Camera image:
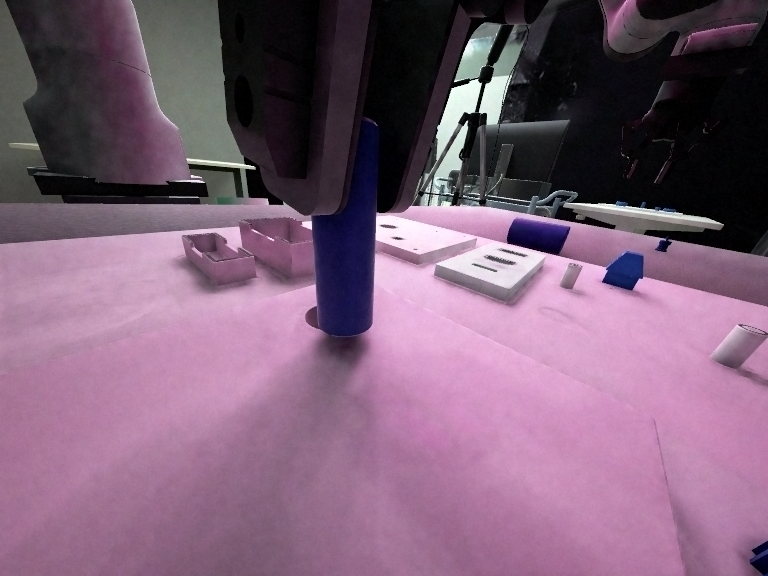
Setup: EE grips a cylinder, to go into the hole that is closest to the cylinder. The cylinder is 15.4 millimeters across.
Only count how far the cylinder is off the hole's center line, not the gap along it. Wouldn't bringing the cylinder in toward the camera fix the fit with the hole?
No
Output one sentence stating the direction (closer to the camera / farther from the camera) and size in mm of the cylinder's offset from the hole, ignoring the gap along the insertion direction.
The cylinder is 10.8 mm closer to the camera.
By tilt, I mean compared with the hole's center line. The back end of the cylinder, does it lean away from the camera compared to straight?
Yes
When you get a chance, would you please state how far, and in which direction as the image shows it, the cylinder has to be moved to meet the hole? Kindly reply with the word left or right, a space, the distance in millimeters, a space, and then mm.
left 4.6 mm
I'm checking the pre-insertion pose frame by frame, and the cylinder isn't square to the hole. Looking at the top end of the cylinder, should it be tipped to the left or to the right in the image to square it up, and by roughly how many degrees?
To the right, about 3°
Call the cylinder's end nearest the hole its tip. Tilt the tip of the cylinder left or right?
Left
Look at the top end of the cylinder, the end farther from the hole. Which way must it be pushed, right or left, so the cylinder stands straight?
Right
